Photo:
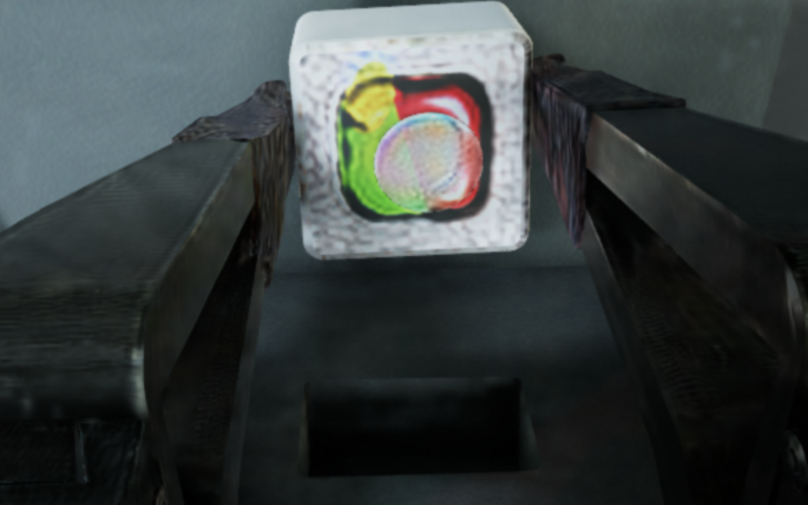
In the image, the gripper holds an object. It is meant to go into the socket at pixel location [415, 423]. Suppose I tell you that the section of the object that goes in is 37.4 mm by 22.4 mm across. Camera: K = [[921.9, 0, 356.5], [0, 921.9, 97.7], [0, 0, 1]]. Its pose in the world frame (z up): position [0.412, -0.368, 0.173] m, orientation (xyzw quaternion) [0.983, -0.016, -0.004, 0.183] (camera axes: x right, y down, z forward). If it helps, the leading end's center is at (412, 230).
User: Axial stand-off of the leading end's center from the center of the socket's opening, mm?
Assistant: 26.3 mm

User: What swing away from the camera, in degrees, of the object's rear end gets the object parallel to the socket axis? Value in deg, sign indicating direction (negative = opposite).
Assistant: -3

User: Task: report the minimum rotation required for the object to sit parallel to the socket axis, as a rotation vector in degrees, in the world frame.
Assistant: [3, 0, -1]

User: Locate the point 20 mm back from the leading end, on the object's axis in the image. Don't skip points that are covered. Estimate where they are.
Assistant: (409, 123)

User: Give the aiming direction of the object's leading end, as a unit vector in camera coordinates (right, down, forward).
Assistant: [0.04, 0.95, 0.31]

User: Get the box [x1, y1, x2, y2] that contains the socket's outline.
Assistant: [296, 375, 543, 477]

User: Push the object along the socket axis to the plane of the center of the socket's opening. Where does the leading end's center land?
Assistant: (414, 355)

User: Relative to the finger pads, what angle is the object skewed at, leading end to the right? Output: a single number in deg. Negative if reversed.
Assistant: -1

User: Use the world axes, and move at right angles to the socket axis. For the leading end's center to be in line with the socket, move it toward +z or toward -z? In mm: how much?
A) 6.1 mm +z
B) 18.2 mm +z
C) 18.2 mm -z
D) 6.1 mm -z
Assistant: B

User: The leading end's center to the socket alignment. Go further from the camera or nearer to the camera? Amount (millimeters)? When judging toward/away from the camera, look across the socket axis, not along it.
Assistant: 18.2 mm nearer

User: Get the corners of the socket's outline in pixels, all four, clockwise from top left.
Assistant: (304, 380), (519, 375), (543, 471), (296, 477)

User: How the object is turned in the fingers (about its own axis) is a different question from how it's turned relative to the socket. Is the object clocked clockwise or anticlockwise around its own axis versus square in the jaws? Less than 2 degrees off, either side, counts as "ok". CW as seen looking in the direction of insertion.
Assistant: ok

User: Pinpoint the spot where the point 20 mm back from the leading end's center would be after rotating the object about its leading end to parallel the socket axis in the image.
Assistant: (411, 125)

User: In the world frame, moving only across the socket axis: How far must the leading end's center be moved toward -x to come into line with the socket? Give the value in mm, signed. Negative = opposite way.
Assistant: +0.8

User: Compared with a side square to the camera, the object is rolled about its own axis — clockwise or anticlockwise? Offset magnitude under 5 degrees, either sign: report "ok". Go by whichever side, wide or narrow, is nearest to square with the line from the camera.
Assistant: ok

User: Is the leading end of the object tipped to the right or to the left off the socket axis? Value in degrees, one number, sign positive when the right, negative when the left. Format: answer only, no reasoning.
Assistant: +1

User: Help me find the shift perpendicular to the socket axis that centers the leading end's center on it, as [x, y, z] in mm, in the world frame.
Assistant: [-0.8, 0.0, 18.2]

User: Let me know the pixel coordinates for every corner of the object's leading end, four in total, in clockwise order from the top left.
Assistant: (312, 209), (505, 201), (526, 254), (307, 264)

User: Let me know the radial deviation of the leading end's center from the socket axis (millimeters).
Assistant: 18.2
